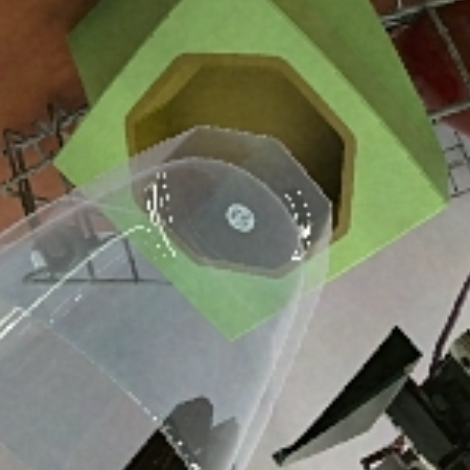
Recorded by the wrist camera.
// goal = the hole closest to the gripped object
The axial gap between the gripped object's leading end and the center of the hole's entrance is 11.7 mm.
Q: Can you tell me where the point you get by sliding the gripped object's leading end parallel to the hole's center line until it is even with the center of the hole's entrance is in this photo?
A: (254, 200)

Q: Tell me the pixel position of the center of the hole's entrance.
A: (233, 170)

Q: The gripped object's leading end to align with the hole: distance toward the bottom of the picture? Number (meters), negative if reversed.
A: -0.009

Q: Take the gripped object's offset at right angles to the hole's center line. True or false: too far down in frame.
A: True

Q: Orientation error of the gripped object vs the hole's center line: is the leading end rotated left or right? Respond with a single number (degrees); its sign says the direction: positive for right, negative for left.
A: 8

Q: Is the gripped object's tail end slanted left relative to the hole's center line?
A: yes

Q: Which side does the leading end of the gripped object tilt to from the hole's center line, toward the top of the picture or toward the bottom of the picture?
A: up

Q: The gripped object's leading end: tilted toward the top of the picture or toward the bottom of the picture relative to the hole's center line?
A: up

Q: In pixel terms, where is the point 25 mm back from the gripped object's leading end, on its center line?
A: (204, 258)

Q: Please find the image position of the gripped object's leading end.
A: (243, 214)
